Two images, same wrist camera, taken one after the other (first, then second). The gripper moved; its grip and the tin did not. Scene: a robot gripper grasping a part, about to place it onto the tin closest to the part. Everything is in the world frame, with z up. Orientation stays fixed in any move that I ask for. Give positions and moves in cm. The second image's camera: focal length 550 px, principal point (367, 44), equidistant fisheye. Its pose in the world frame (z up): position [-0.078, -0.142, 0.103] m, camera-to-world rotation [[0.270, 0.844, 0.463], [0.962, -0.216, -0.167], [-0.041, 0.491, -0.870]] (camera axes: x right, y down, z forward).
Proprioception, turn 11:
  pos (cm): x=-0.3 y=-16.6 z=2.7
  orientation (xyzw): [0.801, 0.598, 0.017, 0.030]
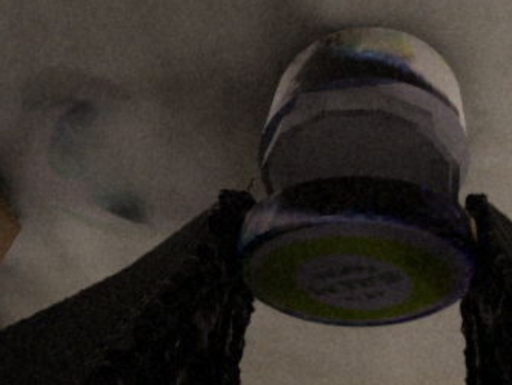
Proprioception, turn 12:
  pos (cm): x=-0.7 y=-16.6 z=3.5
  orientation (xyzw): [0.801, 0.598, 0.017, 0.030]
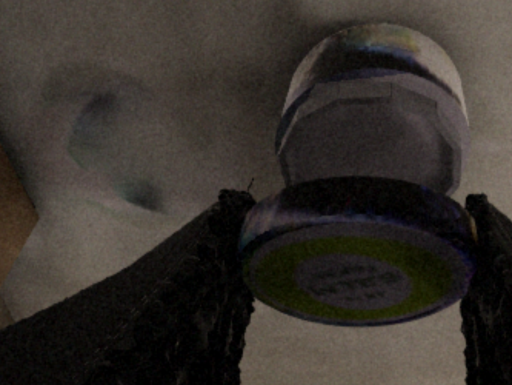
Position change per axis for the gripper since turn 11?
x=-0.4 y=0.0 z=0.8
